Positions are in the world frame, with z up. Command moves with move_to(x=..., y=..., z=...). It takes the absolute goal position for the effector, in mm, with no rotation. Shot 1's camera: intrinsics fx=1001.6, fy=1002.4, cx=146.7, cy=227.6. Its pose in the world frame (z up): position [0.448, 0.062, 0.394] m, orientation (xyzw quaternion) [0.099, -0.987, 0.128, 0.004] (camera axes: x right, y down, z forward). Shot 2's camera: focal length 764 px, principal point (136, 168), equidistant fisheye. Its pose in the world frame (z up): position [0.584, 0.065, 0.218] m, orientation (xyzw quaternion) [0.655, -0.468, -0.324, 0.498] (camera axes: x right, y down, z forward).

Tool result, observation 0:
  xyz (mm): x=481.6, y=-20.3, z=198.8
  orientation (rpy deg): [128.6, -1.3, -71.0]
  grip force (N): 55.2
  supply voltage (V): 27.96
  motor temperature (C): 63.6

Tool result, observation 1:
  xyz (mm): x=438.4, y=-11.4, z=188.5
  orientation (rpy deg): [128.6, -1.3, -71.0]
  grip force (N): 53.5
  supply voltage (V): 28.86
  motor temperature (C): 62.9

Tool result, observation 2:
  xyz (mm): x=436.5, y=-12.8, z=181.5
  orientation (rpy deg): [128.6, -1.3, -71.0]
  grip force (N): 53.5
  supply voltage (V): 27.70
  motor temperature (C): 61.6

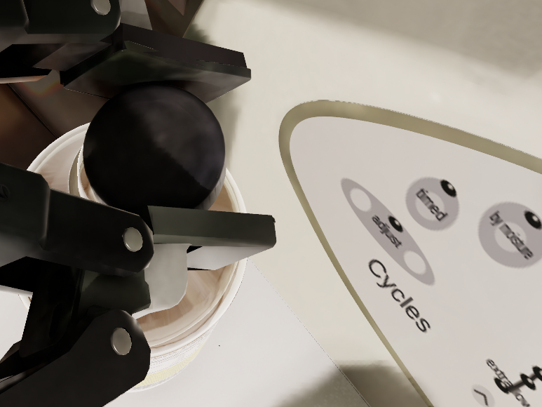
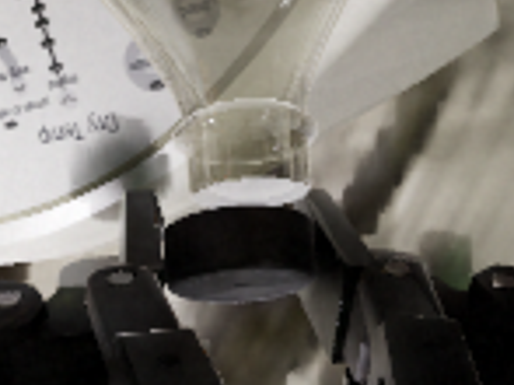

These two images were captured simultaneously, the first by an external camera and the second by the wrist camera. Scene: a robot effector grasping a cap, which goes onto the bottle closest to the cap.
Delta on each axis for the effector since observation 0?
x=-45.1, y=7.5, z=-17.3
